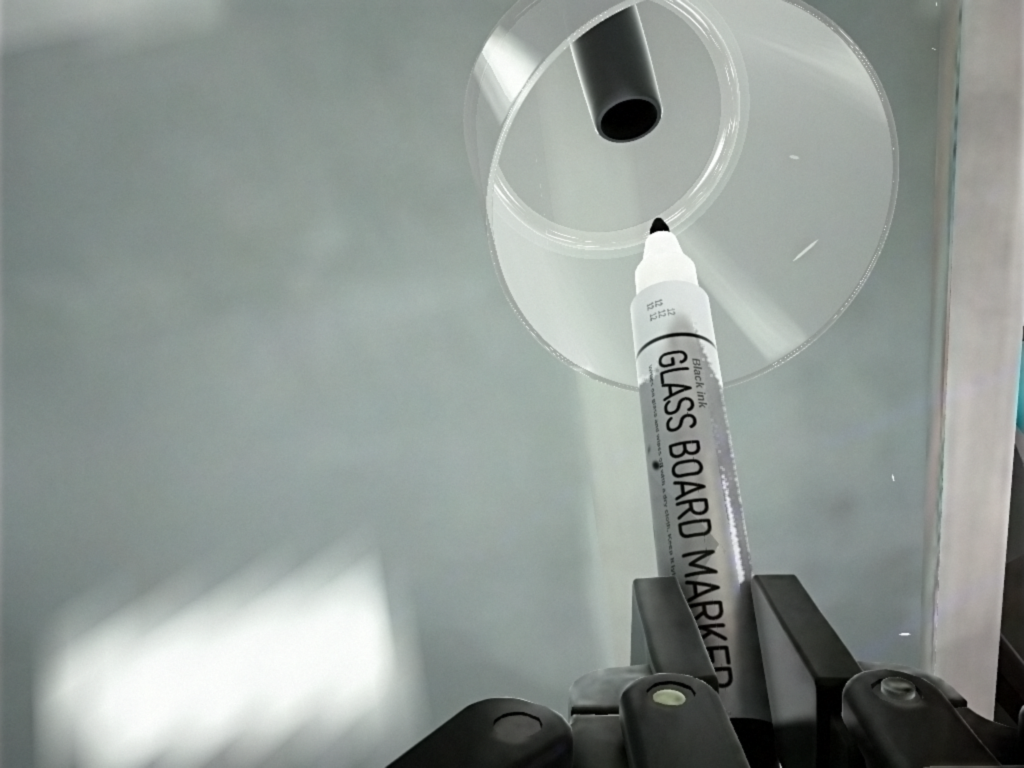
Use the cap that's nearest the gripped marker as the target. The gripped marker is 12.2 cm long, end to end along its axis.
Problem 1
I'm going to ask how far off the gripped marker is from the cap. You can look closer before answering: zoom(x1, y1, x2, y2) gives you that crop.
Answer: zoom(440, 0, 800, 360)
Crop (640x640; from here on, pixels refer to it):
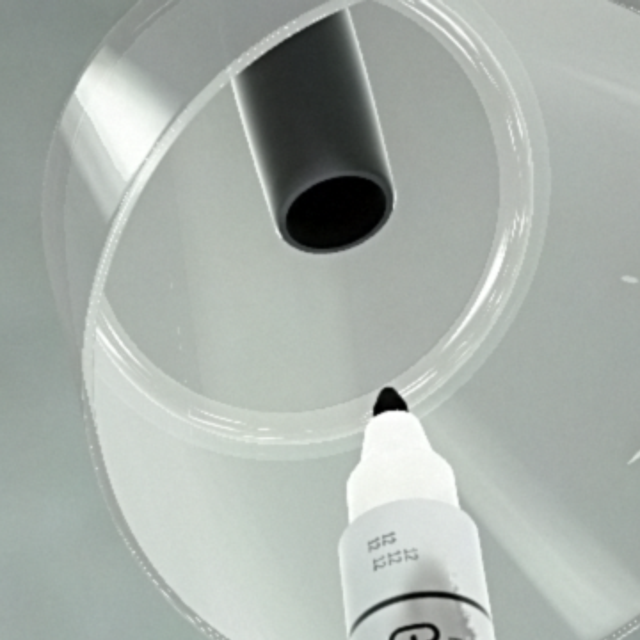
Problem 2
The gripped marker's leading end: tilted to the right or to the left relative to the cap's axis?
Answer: Right
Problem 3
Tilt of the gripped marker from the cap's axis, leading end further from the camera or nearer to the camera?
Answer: Further
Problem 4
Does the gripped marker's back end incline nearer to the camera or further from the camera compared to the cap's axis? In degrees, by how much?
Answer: 9° nearer
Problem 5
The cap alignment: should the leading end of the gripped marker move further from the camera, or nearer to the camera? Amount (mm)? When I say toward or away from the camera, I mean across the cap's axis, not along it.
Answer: 3.3 mm further
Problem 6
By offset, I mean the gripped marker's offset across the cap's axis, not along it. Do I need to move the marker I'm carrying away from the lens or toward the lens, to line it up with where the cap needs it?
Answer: I need to move it away from the lens.
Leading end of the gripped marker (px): (387, 390)
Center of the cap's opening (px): (336, 213)
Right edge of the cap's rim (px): (386, 197)
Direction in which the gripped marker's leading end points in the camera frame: [-0.01, -0.81, 0.58]
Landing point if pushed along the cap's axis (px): (333, 196)
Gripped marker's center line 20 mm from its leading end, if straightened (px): (425, 527)
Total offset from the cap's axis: 3.3 mm
